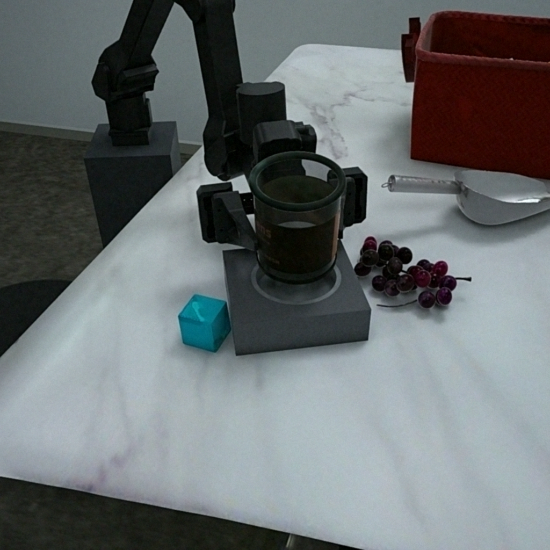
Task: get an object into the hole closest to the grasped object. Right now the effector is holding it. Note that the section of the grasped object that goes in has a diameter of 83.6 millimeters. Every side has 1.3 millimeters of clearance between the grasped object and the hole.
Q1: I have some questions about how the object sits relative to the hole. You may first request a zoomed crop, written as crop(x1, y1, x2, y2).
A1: crop(170, 130, 390, 350)
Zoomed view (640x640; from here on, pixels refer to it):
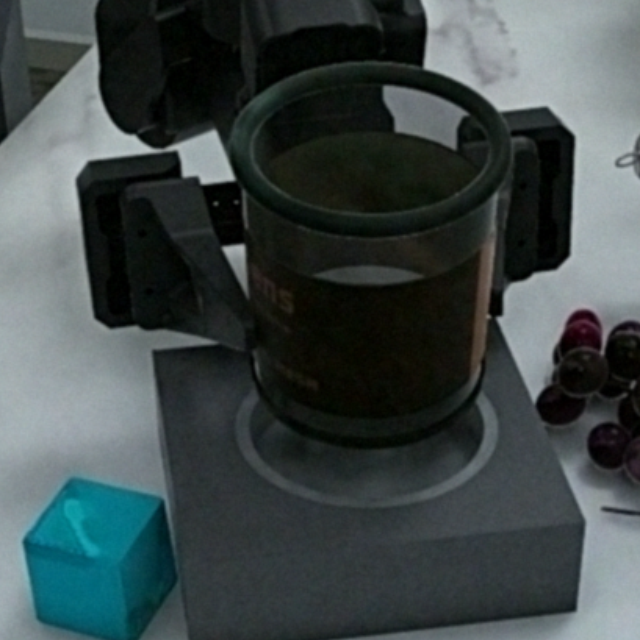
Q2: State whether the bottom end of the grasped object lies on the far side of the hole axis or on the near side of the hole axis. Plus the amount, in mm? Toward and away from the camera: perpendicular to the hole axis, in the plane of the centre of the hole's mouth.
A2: 0 mm
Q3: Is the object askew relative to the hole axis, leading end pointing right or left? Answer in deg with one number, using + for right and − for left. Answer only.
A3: 0
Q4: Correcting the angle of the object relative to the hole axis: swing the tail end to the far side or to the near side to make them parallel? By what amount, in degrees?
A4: 8 degrees to the far side
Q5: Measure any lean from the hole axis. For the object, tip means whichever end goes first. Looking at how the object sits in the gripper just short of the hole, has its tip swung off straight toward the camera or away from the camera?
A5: Its tip has swung 8° away from the camera.
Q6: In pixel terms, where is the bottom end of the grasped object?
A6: [367, 368]
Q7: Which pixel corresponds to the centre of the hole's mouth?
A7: [366, 424]
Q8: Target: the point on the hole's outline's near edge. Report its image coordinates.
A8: [365, 498]
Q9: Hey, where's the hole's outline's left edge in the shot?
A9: [249, 423]
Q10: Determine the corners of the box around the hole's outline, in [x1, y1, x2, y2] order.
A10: [249, 358, 484, 497]
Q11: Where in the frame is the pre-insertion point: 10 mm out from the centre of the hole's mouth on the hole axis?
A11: [366, 402]
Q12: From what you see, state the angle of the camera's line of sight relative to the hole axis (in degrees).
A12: 53
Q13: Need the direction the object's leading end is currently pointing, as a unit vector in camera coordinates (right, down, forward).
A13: [0.02, 0.72, 0.70]
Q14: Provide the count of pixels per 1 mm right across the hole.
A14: 2.7
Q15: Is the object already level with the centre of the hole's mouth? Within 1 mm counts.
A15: no
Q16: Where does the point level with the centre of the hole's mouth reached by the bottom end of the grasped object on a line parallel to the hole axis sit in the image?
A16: [367, 424]
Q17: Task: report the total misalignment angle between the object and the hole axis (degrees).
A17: 8
